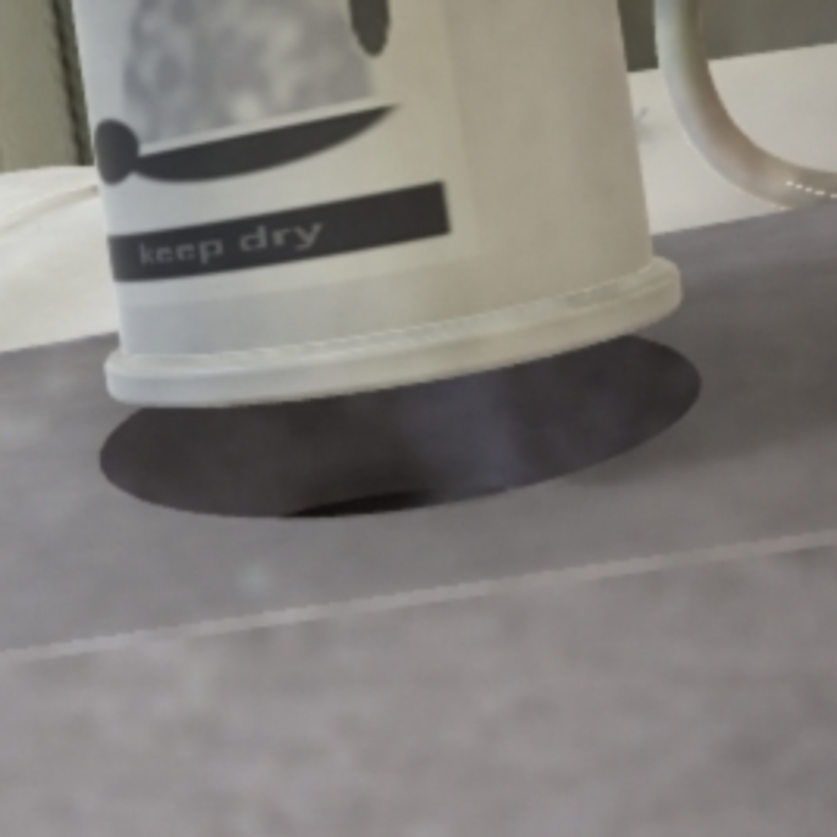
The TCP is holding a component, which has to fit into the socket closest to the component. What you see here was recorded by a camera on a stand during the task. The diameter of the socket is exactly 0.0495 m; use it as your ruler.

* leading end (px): x=381, y=346
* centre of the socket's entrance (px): x=384, y=409
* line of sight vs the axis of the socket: 73°
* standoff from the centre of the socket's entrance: 6.3 mm
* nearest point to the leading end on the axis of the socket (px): x=376, y=337
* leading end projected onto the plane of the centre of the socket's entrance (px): x=389, y=419

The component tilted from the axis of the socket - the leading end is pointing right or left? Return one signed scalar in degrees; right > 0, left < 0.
1

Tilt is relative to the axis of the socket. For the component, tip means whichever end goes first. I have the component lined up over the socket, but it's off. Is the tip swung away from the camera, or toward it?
Toward the camera.

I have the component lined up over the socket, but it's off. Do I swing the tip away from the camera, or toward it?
Away from the camera.

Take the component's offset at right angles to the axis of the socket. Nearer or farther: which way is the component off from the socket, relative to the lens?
Nearer

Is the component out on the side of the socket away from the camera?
No
